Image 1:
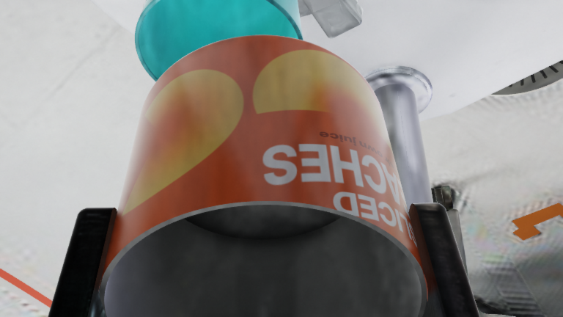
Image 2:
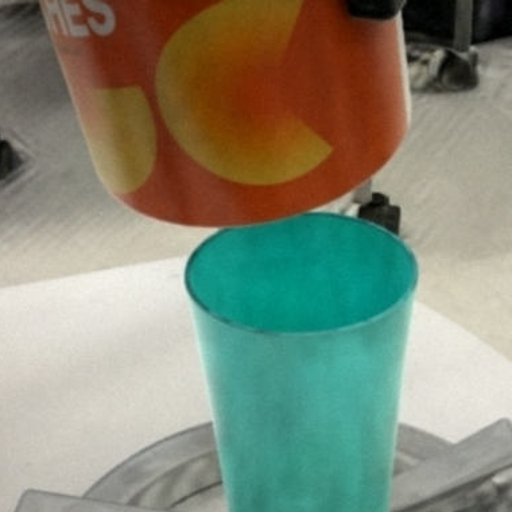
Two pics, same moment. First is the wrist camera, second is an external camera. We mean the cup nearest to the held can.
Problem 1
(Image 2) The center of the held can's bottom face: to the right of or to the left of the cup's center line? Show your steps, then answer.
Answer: Leading end at (252, 128), cup at (301, 267)
Gap along the axis ≈ 26.6 mm
Pushed straight on, it lands at (257, 240)
Its miss has a component of 42.5 px left
Scale that way ≈ 4.74 px/mm
Offset = 42.5 / 4.74 = 9.0 mm
Answer: Left

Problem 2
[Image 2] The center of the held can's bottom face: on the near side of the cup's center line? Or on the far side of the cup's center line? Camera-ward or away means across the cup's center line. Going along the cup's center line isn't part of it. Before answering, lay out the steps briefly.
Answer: Image 2: leading end at (252, 128), cup at (301, 267)
Image 1: leading end at (262, 139), cup at (220, 53)
Let g be the gap along the axis, d the offset away from image 2's camera, and s the offset to the right in image 2
s ≈ -9.0 mm
In image 2 it looks 28.5 mm out along the axis: 0.85 g + 0.53 d + 0.01 s = 28.5
In image 1 it looks 14.1 mm across the axis (right is positive): 0.59 d - 0.8 s = 14.1
Solving: g = 26.3 mm, d = 11.7 mm
Answer: Far side

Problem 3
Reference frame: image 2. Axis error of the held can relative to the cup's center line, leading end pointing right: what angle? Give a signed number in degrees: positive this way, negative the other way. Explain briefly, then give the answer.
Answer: Leading end at (252, 128)
20 mm back along its center line: (234, 43)
If it were straight, that would be at (248, 34)
The difference has a component of 14.3 px left
At about 5.19 px/mm, that's 14.3 / 5.19 = 2.8 mm
Its rear end leans asin(2.8 / 20) = 8° that way, so its leading end points right
Answer: 8

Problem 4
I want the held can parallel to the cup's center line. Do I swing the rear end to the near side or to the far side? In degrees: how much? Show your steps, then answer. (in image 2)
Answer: If it were straight, the held can would be seen about 65° from end-on
It's seen about 56° from end-on
Its rear end leans 65 - 56 = 9° to the near side, so its leading end points to the far side
Answer: 9° to the far side
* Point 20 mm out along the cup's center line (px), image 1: (213, 104)
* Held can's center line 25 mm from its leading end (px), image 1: (263, 206)
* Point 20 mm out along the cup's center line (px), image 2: (299, 182)
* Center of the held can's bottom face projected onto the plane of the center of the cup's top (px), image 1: (266, 69)

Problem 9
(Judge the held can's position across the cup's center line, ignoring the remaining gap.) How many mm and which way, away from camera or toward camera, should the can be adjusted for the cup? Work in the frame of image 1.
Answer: 4.7 mm toward the camera.

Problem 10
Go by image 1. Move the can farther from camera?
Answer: No
